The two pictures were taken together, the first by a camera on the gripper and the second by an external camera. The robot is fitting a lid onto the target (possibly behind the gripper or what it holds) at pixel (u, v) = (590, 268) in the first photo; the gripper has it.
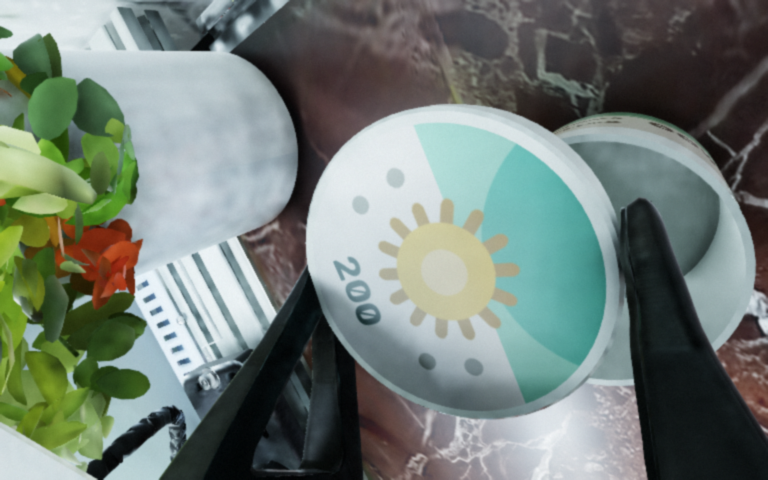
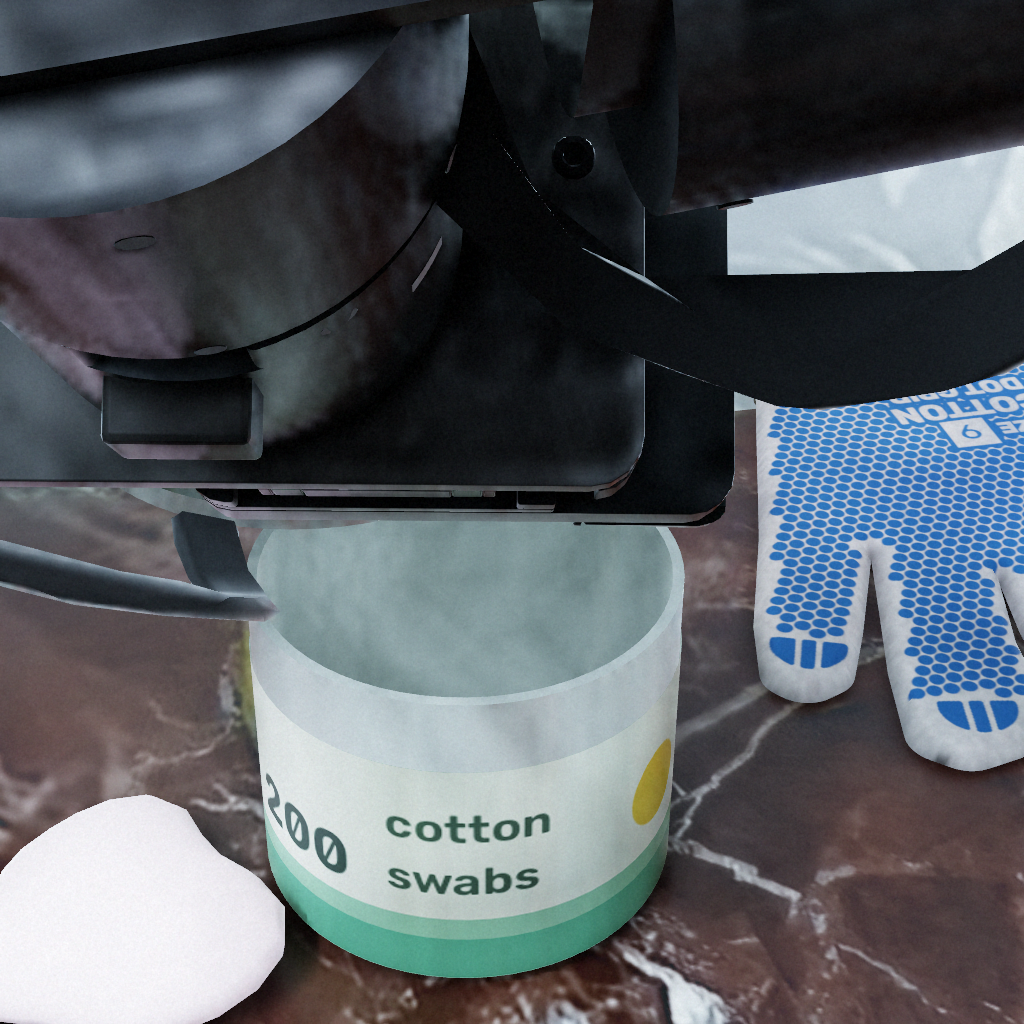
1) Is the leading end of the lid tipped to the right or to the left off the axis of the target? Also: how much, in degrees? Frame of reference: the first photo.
1° left
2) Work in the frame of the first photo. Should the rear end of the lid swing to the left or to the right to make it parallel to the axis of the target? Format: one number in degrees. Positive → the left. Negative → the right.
1
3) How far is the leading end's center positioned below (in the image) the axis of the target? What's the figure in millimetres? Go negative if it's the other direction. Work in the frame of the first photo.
-6
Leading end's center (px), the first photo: (459, 257)
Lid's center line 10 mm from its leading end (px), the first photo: (447, 270)
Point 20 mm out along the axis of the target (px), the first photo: (581, 295)
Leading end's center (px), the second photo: (307, 400)
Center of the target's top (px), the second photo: (465, 565)
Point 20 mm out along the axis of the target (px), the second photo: (464, 470)
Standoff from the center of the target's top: 24 mm
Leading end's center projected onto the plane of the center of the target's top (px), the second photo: (314, 515)
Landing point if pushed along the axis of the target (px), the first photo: (485, 231)
